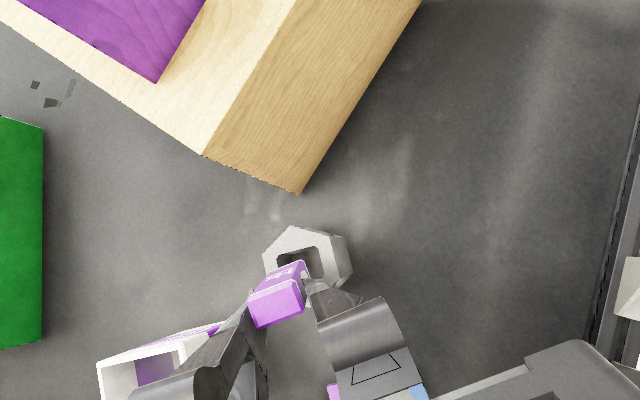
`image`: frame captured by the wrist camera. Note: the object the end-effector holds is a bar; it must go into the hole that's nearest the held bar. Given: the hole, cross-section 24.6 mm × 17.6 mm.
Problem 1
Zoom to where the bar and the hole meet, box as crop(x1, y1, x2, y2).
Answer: crop(180, 190, 350, 360)
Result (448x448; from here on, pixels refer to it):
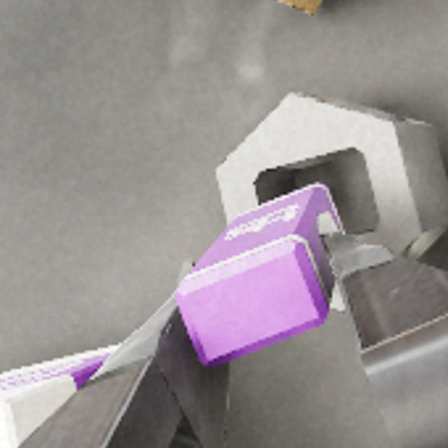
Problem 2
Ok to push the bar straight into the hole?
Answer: No. Tilt the bar's tail end 8 degrees toward the top of the picture and 11 degrees further from the camera, pivoting on its leading end. Roll it 7 degrees clockwise, as seen from its tail end. Move the bar 4 mm toward the top of the picture and 5 mm nearer to the camera. Then push it straight in.
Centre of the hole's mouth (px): (315, 200)
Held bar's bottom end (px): (290, 226)
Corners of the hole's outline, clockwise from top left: (251, 173), (361, 143), (382, 228), (270, 256)
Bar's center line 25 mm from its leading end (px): (278, 251)
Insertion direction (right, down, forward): [0.23, 0.11, 0.97]
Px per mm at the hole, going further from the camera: 4.7
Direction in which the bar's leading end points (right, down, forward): [0.02, 0.01, 1.00]
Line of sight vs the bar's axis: 11 degrees
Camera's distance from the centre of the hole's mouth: 22.6 cm
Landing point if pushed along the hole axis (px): (297, 225)
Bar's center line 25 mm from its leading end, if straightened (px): (248, 236)
